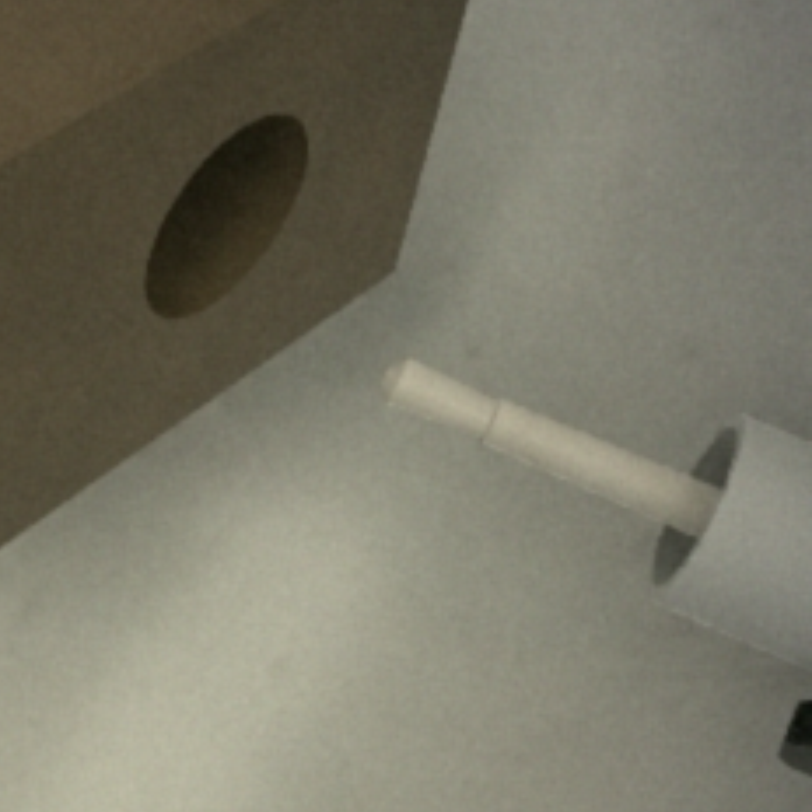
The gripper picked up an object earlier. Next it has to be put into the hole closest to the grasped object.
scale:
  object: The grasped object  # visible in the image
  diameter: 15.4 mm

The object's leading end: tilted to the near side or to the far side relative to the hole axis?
near side
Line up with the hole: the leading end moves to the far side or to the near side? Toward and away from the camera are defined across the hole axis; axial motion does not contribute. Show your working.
Leading end at (385, 374), hole at (227, 219)
Gap along the axis ≈ 20.6 mm
Pushed straight in, it lands at (189, 236)
Its miss has a component of 21.5 px to the near side
Scale that way ≈ 5.4 px/mm
Offset = 21.5 / 5.4 = 4.0 mm
=> far side
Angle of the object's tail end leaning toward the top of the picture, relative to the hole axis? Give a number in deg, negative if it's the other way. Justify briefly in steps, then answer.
Leading end at (385, 374)
30 mm back along its center line: (760, 535)
If it were straight, that would be at (718, 610)
The difference has a component of 87.1 px toward the top of the picture
At about 14.14 px/mm, that's 87.1 / 14.14 = 6.2 mm
Its tail end leans asin(6.2 / 30) = 12° that way, so its leading end points toward the bottom of the picture
=> +12
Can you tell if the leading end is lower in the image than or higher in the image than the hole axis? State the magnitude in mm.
lower, 2.9 mm
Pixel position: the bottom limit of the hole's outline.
(158, 316)
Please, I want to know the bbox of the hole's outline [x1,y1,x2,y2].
[144, 114, 308, 319]
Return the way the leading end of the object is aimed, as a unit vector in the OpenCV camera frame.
[-0.90, -0.41, 0.14]
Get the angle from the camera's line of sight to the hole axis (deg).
64°
